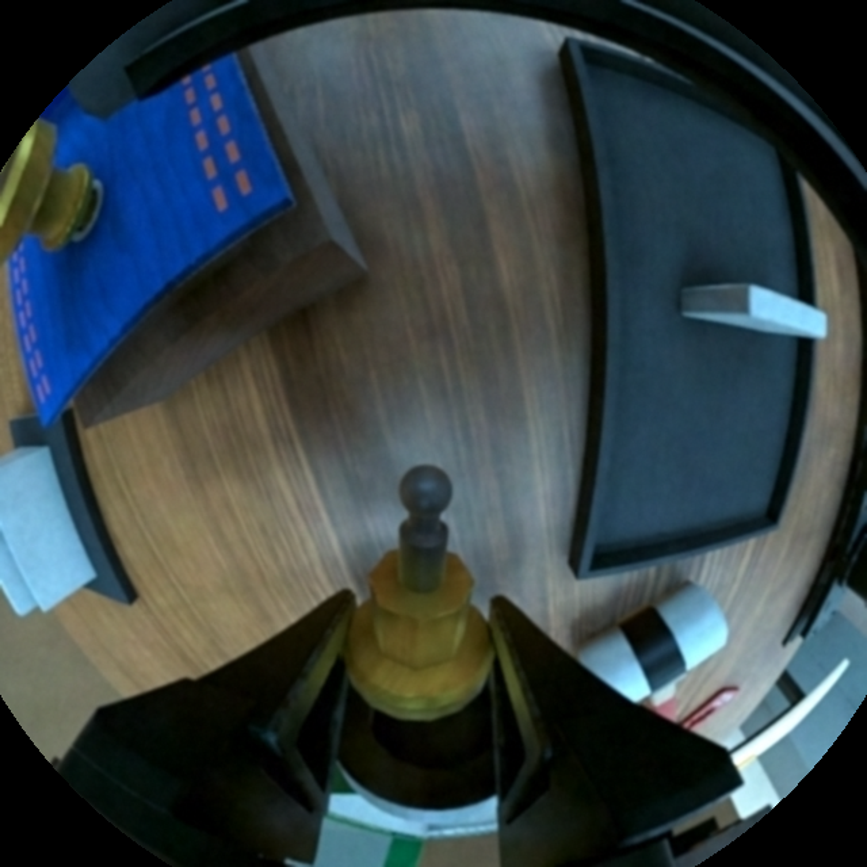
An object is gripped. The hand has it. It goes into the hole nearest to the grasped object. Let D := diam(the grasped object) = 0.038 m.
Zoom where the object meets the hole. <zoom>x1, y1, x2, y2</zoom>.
<zoom>120, 347, 640, 867</zoom>
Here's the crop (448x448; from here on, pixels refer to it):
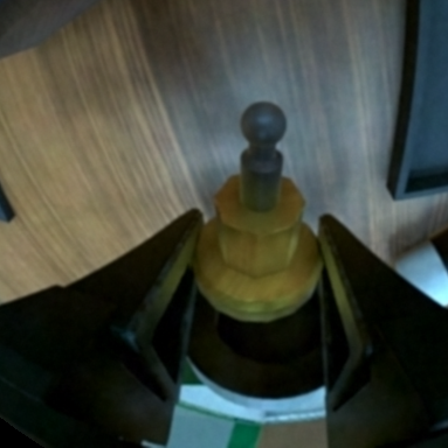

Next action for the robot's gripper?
Swing the object's tail end 8.5° away from the camera, pivoting on its leading end. Move the object 6 mm right and 4 mm toward the camera. Then guide it straight in.

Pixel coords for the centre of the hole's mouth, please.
(271, 315)

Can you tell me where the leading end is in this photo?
(256, 266)

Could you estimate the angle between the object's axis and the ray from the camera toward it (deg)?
28.3°

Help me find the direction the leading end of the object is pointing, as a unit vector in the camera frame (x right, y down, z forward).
[-0.05, 0.90, 0.42]

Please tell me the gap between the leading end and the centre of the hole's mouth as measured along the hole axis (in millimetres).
27 mm

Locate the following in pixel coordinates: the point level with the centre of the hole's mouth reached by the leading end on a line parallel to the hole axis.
(255, 306)
